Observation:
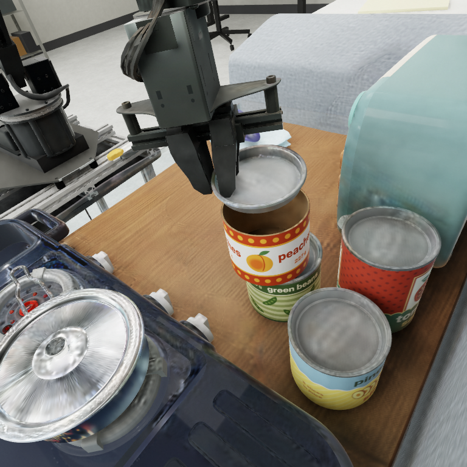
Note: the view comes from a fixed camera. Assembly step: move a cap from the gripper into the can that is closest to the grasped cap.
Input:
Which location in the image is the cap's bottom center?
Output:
(259, 183)
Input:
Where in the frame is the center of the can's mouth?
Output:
(264, 205)
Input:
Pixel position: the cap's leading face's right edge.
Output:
(302, 176)
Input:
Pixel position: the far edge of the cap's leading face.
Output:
(256, 157)
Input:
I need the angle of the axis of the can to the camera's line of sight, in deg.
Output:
51.3°
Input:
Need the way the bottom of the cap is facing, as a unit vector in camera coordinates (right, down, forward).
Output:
[0.18, 0.65, 0.74]
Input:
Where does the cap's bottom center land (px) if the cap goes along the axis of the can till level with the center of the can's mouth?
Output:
(261, 203)
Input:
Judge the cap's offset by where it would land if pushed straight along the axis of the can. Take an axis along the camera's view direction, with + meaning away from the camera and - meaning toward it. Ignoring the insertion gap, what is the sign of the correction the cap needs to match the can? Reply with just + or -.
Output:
-
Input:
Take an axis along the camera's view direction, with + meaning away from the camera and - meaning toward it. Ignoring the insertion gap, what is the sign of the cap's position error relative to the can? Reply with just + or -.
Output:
+
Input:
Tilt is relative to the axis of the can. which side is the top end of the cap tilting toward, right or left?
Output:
left
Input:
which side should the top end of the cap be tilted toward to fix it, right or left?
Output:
right
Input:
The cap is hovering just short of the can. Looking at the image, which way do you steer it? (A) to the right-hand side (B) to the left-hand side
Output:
A
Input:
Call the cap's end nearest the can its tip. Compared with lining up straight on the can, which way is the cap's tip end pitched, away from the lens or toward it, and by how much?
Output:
Away from the lens, 5.4°
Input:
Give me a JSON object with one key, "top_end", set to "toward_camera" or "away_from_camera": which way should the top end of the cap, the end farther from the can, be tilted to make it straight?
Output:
{"top_end": "away_from_camera"}
